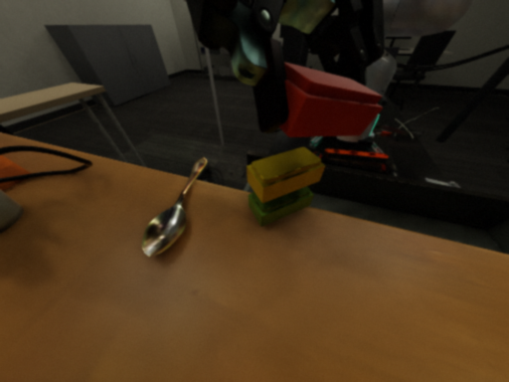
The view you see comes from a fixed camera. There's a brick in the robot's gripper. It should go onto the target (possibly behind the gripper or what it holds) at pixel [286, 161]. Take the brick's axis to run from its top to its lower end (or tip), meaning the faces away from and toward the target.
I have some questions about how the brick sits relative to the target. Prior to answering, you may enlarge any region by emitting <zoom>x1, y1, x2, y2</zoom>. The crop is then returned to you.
<zoom>220, 40, 430, 250</zoom>
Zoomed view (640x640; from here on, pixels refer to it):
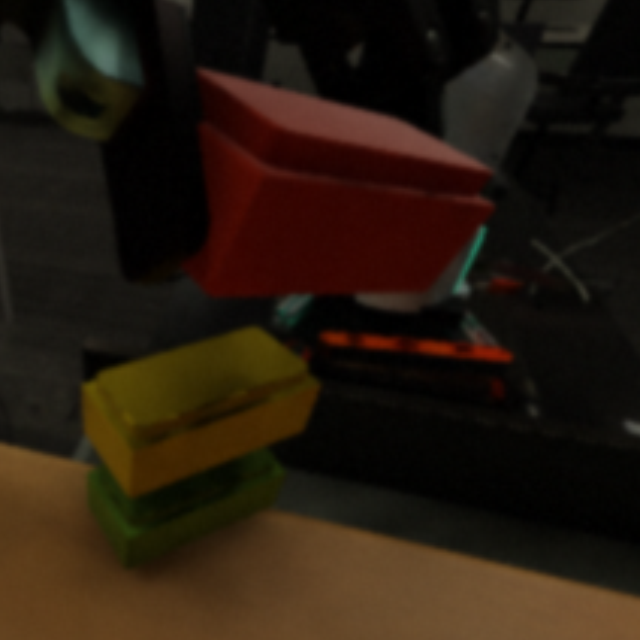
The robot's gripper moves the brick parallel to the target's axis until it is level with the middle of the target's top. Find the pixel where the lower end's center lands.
[247, 396]
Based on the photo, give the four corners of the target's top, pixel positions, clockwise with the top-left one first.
[91, 372], [256, 323], [315, 368], [136, 430]
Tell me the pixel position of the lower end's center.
[285, 252]
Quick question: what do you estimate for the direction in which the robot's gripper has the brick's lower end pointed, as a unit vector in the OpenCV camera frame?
[-0.26, 0.64, 0.73]
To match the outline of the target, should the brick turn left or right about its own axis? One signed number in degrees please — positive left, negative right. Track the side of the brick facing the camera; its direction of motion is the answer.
0
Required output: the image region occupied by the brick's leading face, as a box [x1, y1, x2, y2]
[124, 205, 426, 298]
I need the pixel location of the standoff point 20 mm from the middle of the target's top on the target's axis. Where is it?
[214, 306]
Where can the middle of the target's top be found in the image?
[203, 370]
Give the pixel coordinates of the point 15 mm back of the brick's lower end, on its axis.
[326, 176]
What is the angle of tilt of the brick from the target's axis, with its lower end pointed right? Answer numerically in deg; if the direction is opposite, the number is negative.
-15
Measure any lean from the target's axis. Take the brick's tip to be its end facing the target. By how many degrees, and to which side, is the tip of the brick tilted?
15° to the left
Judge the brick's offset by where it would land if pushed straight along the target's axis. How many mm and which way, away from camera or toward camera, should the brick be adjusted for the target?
8.6 mm away from the camera.
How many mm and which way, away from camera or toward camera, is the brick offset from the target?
8.6 mm toward the camera.
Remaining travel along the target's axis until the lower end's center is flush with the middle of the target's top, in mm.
38.9 mm
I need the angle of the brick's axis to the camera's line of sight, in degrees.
72
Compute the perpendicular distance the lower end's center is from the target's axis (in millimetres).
15.7
